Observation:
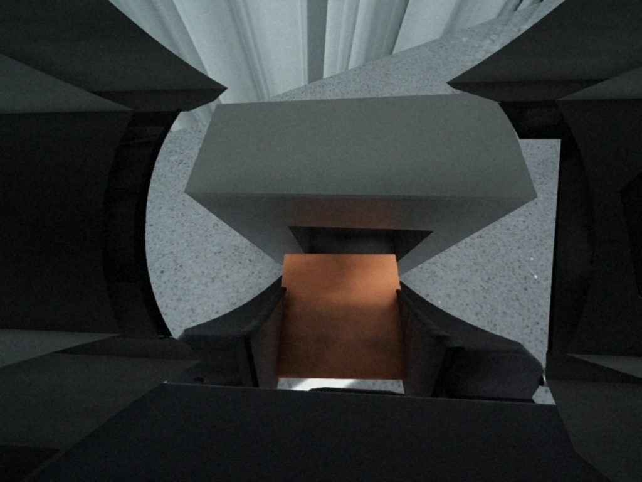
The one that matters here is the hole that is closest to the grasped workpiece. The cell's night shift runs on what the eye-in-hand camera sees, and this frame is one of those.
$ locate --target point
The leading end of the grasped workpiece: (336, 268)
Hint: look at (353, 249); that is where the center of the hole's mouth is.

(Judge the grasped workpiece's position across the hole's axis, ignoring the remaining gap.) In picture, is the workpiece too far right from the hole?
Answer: No

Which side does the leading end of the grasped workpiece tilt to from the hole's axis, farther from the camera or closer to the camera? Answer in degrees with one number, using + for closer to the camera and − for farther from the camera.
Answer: -4

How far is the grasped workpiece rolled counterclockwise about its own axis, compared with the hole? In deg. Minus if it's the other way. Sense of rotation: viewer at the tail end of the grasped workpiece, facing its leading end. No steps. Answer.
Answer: -4

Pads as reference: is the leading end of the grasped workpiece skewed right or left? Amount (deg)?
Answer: 1° left

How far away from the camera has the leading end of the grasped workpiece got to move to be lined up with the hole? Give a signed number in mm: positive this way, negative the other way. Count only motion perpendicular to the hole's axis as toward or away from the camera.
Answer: -21.4

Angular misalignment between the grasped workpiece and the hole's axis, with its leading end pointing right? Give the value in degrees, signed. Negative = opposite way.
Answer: -4

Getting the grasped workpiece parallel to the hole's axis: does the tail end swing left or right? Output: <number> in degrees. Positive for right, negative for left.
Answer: -4

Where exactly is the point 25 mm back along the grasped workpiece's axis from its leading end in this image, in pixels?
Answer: (337, 305)

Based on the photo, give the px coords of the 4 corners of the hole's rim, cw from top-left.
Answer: (287, 225), (434, 230), (395, 264), (308, 259)

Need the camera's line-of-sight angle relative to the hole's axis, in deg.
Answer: 72

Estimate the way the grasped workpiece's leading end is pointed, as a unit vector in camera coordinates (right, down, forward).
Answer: [0.01, -0.91, 0.41]

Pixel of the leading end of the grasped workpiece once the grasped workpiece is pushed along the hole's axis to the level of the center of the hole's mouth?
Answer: (337, 257)
